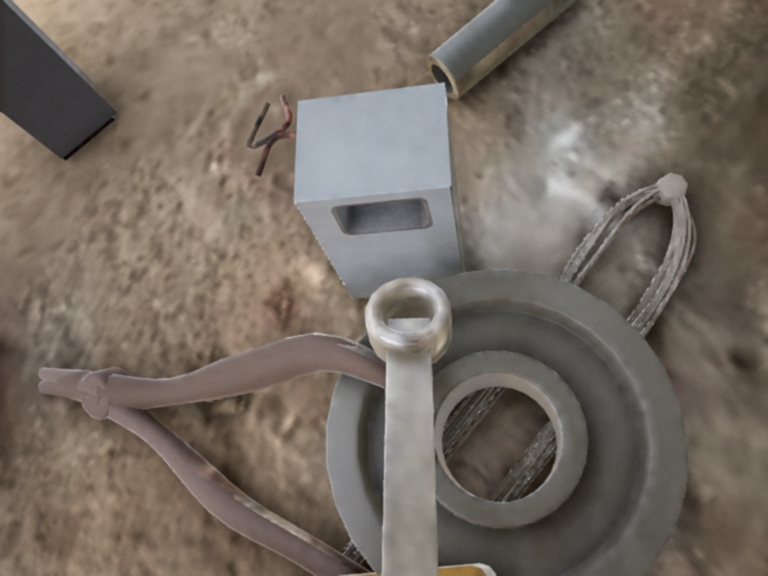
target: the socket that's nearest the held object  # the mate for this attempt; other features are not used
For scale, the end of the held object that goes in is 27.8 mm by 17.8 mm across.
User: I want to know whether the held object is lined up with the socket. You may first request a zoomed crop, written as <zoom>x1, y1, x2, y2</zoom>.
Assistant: <zoom>200, 70, 650, 520</zoom>
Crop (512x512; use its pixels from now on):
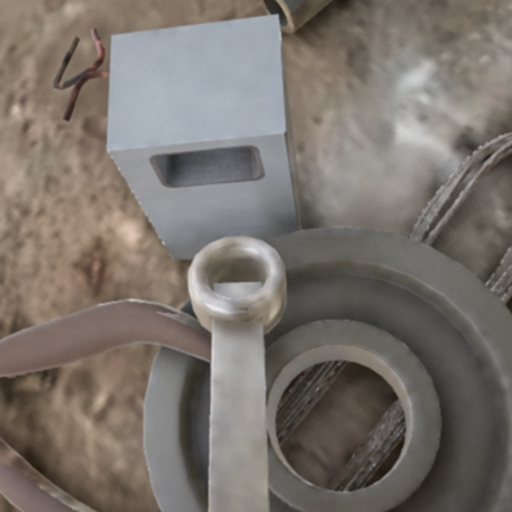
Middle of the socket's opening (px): (208, 167)
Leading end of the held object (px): (237, 250)
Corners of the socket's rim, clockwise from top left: (152, 156), (253, 146), (260, 178), (167, 187)
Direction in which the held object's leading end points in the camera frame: [0.00, -0.78, 0.63]
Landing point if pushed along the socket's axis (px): (234, 178)
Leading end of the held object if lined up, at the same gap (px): (209, 241)
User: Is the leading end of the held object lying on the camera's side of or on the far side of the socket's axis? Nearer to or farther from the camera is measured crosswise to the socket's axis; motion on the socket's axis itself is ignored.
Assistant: Far side
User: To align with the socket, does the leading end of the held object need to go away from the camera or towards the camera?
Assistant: Towards
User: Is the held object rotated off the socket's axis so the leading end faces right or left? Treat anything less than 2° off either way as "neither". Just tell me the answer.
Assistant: neither
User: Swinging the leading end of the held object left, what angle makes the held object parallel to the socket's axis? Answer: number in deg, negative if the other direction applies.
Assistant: 0.6
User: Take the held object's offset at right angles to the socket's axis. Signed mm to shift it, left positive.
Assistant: 8.0 mm
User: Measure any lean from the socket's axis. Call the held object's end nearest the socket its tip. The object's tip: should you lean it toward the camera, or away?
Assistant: toward
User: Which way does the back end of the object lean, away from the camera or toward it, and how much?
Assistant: Toward the camera, 16.7 degrees.
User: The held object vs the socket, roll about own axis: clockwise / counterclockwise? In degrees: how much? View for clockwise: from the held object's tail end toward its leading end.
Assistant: 5.0° clockwise
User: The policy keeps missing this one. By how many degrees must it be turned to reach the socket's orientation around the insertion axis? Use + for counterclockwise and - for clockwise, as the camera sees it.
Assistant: 5.0°
